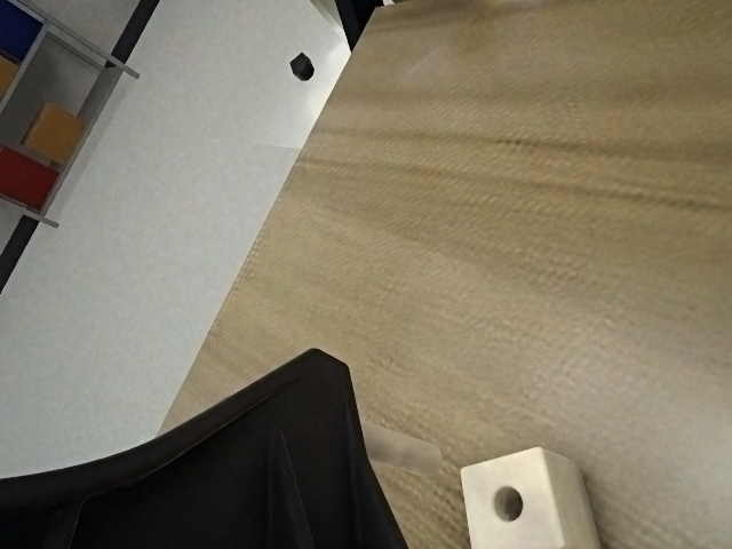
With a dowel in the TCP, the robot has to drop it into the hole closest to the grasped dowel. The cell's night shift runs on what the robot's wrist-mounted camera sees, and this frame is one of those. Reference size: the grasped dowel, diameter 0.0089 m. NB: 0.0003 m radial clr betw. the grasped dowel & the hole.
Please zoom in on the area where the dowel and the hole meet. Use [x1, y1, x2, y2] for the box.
[310, 309, 550, 549]
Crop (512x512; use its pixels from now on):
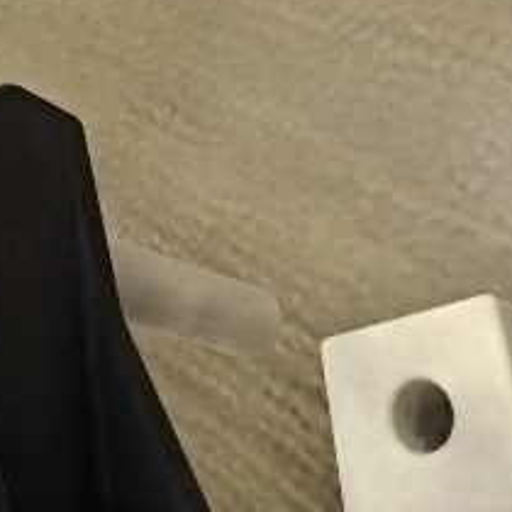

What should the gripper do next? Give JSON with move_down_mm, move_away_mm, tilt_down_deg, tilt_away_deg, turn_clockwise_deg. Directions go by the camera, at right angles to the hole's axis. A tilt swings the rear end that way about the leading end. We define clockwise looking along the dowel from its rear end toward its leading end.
{"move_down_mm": 5.9, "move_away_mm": -6.7, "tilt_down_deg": 1, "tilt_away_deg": -4, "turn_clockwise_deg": 0}

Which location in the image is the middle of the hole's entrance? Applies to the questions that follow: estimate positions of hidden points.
[419, 415]

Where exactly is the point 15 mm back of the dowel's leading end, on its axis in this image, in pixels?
[179, 299]

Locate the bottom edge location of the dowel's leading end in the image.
[248, 358]

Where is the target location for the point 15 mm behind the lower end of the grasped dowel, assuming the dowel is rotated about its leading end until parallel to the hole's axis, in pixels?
[184, 302]

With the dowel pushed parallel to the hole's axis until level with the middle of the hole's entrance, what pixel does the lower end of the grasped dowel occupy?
[386, 362]
